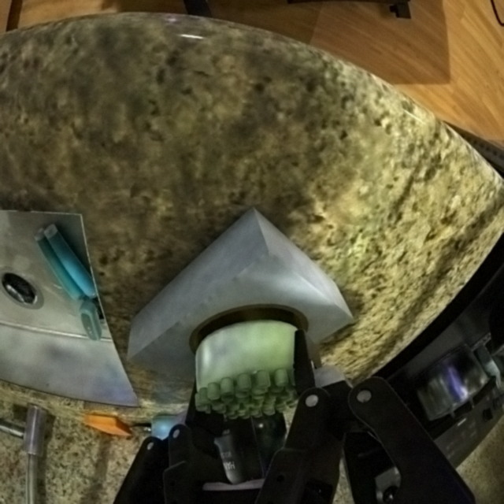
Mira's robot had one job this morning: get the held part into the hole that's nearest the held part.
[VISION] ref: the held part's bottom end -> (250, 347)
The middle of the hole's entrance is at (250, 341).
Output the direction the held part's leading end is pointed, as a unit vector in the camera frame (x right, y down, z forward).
[-0.15, -0.64, 0.76]
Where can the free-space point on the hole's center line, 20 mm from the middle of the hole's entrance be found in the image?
(256, 373)
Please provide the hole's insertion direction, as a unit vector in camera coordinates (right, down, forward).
[-0.18, -0.64, 0.75]
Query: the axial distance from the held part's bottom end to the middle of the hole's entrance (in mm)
2
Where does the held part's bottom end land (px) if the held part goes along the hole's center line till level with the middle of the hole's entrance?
(249, 343)
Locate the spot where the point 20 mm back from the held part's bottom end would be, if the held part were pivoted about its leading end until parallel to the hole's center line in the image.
(257, 379)
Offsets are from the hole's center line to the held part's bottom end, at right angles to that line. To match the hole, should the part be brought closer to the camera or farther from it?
Closer
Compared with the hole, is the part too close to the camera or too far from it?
Too far
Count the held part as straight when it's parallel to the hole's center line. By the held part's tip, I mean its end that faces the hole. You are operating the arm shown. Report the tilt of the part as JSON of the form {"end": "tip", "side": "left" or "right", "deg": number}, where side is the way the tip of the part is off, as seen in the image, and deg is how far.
{"end": "tip", "side": "right", "deg": 2}
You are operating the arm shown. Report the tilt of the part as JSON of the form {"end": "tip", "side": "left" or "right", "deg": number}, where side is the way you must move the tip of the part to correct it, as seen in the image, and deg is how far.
{"end": "tip", "side": "left", "deg": 2}
